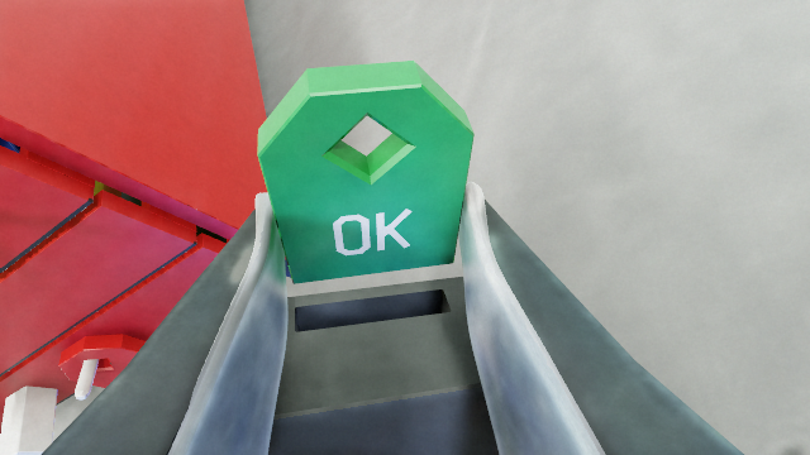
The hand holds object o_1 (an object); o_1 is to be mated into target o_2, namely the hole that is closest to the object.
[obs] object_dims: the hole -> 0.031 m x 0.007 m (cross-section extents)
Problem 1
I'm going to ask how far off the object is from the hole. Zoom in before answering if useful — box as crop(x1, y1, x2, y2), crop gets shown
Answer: crop(200, 0, 640, 440)
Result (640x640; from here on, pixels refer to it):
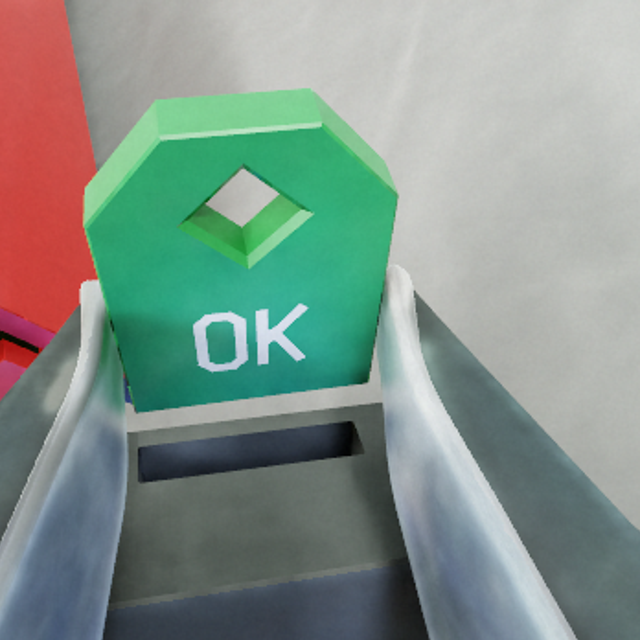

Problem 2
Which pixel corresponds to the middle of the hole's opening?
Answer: [251, 450]

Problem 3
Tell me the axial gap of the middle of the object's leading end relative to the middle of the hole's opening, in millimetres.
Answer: 12 mm

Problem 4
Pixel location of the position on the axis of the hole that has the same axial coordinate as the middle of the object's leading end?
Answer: [248, 381]

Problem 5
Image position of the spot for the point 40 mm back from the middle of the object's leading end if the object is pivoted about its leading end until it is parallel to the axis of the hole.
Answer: [240, 61]

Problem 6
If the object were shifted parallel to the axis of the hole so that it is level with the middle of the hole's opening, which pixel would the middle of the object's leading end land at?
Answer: [253, 449]

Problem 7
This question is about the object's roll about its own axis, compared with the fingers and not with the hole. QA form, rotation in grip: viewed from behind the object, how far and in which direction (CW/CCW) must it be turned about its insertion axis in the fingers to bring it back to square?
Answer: 6° CW

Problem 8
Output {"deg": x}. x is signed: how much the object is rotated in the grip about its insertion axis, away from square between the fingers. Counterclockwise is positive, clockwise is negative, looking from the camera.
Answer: {"deg": 6}

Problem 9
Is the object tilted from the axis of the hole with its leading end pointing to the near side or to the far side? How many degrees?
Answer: far side, 16°
